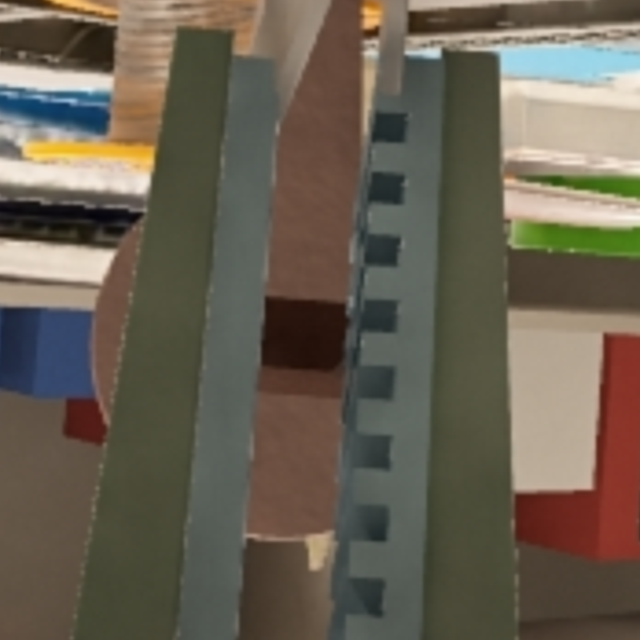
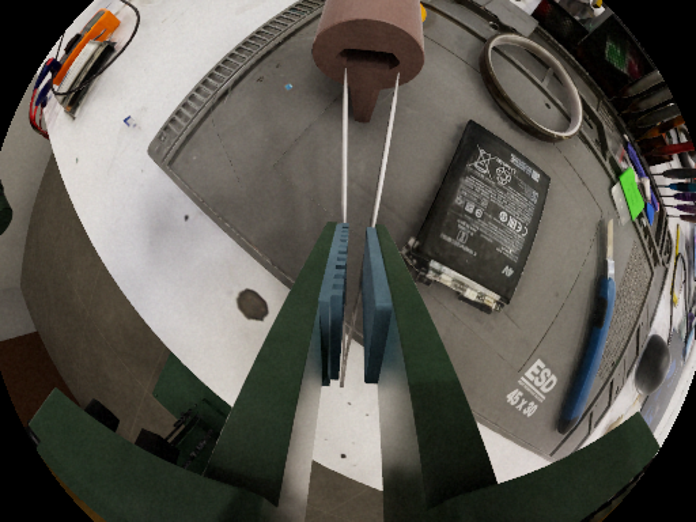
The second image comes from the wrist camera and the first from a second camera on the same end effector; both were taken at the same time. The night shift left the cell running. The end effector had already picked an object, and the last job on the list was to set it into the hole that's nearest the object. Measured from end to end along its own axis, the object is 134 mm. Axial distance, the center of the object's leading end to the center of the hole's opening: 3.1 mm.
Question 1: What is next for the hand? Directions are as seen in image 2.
Swing the object's rear end 16 degrees nearer to the camera, pivoting on its leading end. Shift the object 1.9 mm to the left and 2.6 mm nearer to the camera. Then push it straight in.
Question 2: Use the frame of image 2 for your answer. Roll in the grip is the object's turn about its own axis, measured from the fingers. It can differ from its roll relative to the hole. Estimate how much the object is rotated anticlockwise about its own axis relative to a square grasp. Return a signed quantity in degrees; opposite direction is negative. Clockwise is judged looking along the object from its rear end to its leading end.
1
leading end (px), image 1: [270, 320]
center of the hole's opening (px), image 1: [286, 346]
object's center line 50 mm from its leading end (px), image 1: [307, 173]
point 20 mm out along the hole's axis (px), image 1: [297, 359]
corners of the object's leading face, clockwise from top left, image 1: [176, 309], [365, 323], [364, 331], [175, 317]
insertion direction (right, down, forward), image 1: [-0.08, 0.04, 1.00]
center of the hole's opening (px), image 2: [367, 59]
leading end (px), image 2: [372, 70]
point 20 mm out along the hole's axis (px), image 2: [363, 101]
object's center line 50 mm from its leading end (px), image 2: [359, 203]
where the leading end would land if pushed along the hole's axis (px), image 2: [372, 64]
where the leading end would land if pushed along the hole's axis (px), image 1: [269, 319]
